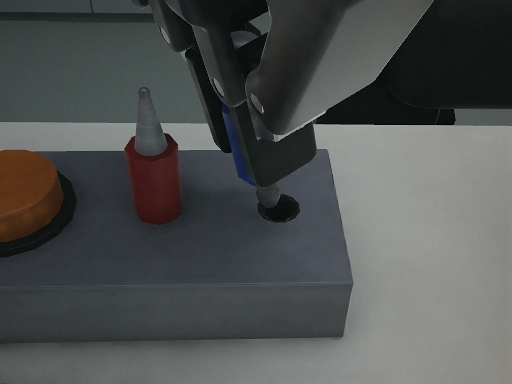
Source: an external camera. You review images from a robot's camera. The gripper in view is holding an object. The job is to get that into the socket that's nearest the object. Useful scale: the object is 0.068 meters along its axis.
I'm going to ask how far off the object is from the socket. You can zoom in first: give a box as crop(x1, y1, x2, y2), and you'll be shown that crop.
crop(220, 170, 320, 270)
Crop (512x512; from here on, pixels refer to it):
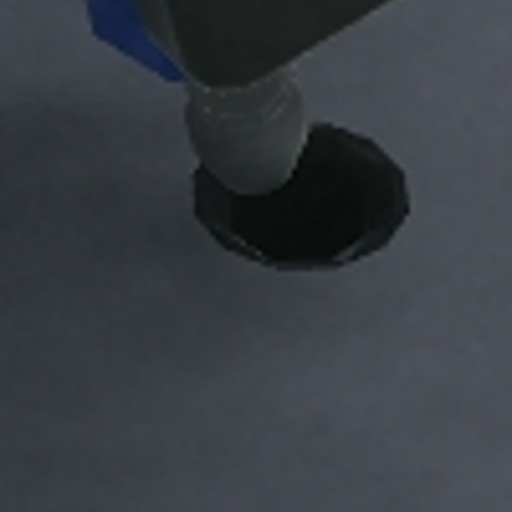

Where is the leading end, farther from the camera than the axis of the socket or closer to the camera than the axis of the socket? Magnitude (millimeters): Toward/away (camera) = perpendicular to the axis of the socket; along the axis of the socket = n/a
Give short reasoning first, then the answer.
Leading end at (256, 168), socket at (300, 193)
Gap along the axis ≈ 6.7 mm
Pushed straight in, it lands at (253, 240)
Its miss has a component of 49.2 px closer to the camera
Scale that way ≈ 10.0 px/mm
Offset = 49.2 / 10.0 = 4.9 mm
=> 4.9 mm closer

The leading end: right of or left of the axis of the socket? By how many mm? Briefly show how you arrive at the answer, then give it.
Leading end at (256, 168), socket at (300, 193)
Gap along the axis ≈ 6.7 mm
Pushed straight in, it lands at (253, 240)
Its miss has a component of 43.8 px left
Scale that way ≈ 14.48 px/mm
Offset = 43.8 / 14.48 = 3.0 mm
=> 3.0 mm left

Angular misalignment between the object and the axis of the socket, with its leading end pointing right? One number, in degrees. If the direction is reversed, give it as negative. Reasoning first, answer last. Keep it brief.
Leading end at (256, 168)
10 mm back along its center line: (236, 69)
If it were straight, that would be at (261, 55)
The difference has a component of 23.6 px left
At about 15.45 px/mm, that's 23.6 / 15.45 = 1.5 mm
Its top leans asin(1.5 / 10) = 9° that way, so its leading end points right
=> +9
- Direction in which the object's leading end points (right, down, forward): [0.15, 0.65, 0.74]
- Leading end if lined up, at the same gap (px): (303, 121)
